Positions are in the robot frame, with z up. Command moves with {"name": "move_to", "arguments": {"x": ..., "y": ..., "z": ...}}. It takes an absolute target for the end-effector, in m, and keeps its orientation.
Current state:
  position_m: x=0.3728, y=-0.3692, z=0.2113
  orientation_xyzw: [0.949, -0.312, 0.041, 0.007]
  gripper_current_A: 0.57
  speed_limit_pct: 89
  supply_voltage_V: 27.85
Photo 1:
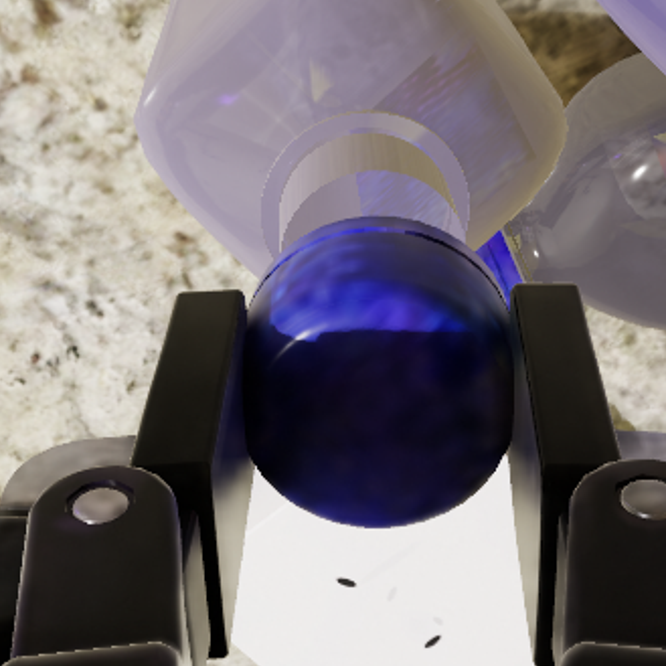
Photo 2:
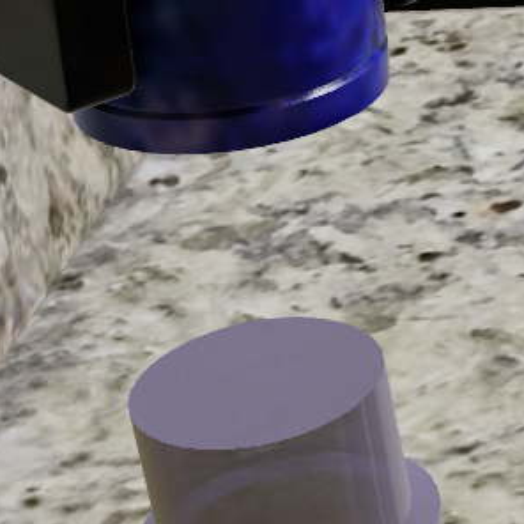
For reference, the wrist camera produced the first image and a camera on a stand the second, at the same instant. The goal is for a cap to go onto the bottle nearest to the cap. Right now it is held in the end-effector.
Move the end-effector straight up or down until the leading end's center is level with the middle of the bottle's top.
{"name": "move_to", "arguments": {"x": 0.3728, "y": -0.3692, "z": 0.1782}}
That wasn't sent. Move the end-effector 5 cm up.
{"name": "move_to", "arguments": {"x": 0.3728, "y": -0.3692, "z": 0.2613}}
